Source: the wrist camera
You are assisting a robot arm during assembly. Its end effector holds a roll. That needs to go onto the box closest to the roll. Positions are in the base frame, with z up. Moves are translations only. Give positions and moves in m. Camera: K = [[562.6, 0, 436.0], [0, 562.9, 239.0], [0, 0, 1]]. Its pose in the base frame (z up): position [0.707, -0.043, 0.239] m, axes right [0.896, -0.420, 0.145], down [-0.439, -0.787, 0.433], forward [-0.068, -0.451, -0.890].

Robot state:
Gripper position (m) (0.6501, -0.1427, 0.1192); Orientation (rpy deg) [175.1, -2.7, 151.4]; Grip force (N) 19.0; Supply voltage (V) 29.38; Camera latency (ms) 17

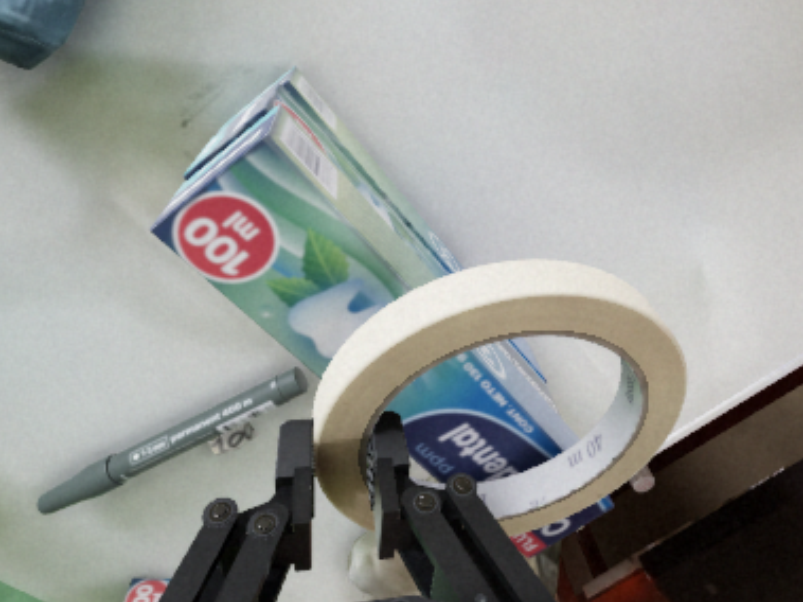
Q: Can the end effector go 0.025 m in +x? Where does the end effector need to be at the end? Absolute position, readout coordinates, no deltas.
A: (0.6751, -0.1427, 0.1192)
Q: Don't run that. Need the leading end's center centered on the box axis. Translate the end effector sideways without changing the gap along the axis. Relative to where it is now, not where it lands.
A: (-0.0186, 0.0033, 0.0000)
